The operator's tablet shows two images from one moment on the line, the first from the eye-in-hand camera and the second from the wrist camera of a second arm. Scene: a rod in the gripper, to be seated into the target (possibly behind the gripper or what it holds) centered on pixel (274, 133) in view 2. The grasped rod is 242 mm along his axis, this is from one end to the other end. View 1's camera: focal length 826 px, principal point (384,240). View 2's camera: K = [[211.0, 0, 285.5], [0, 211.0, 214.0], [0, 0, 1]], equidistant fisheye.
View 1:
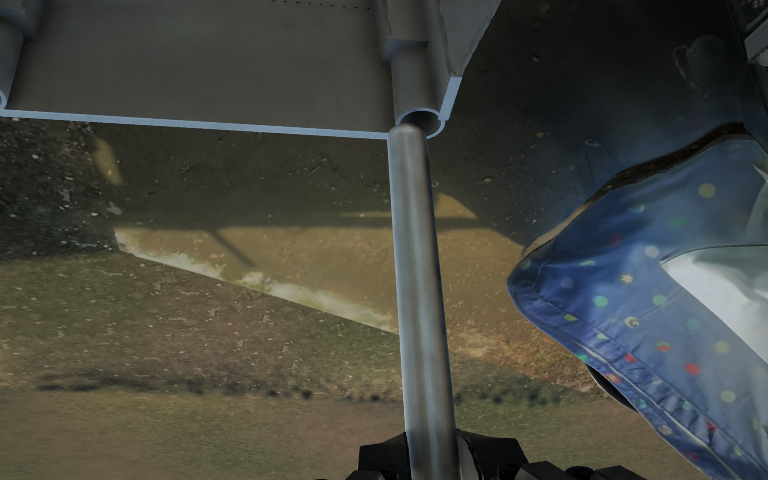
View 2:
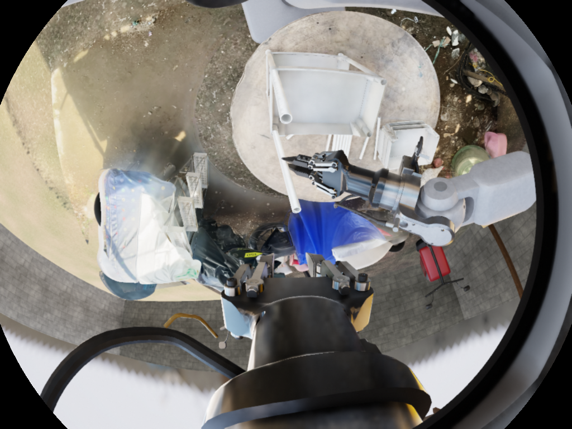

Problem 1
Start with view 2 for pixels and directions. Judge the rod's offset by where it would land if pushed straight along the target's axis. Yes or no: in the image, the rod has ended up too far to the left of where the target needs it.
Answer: No
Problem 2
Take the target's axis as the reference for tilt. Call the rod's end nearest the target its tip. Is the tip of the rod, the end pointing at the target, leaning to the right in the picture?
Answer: No
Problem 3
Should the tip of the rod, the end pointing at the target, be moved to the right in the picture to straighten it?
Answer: Yes
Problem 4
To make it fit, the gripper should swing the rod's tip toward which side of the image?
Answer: Right
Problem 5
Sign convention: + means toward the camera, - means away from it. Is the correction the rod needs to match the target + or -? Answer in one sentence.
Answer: The correction is -.
